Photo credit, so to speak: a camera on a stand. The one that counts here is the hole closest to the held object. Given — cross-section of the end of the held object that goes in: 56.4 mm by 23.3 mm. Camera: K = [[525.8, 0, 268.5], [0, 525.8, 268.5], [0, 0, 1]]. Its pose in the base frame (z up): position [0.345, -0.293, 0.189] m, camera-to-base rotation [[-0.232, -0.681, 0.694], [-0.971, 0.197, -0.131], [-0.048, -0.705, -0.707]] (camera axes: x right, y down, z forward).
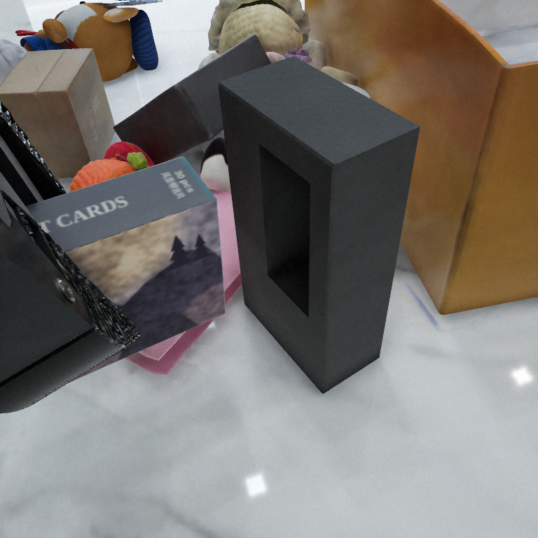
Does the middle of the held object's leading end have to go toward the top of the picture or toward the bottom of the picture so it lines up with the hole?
Down
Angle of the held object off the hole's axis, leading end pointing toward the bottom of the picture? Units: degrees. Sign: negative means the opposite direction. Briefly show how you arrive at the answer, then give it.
Leading end at (207, 240)
30 mm back along its center line: (122, 274)
If it were straight, that would be at (125, 279)
The difference has a component of 5.9 px toward the top of the picture
At about 3.16 px/mm, that's 5.9 / 3.16 = 1.9 mm
Its back end leans asin(1.9 / 30) = 4° that way, so its leading end points toward the bottom of the picture
Final answer: 4
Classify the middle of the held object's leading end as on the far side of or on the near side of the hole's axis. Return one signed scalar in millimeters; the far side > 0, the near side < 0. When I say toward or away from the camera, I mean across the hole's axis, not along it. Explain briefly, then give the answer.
Leading end at (207, 240), hole at (285, 237)
Gap along the axis ≈ 22.9 mm
Pushed straight in, it lands at (263, 214)
Its miss has a component of 10.0 px to the far side
Scale that way ≈ 1.18 px/mm
Offset = 10.0 / 1.18 = 8.5 mm
Final answer: 8.5
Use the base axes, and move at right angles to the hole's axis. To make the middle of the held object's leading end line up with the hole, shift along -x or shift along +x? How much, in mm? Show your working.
Move toward the bottom of the picture ≈ 10.2 mm, along [-0.66, -0.25, -0.70]
Move to the far side ≈ -8.4 mm, along [0.66, 0.25, -0.71]
x: 10.2 × -0.66 + -8.4 × 0.66 = -12.3 mm
Final answer: -x, 12.3 mm
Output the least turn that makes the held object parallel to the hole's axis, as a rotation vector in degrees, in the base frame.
[-1, 0, 4]
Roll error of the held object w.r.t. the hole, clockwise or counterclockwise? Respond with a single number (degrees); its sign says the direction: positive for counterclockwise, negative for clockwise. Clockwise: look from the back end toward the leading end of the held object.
-5
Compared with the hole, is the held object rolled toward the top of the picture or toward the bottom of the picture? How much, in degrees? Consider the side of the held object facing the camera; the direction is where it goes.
Down, 5°
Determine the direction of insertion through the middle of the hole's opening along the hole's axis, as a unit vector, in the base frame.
[0.35, -0.94, 0.00]
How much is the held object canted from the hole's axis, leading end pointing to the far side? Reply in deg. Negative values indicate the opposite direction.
-2
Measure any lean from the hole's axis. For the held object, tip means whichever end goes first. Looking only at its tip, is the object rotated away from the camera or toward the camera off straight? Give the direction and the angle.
Toward the camera, 2°
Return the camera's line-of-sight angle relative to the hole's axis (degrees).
65°
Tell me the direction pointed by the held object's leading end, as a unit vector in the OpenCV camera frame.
[0.87, -0.37, 0.34]
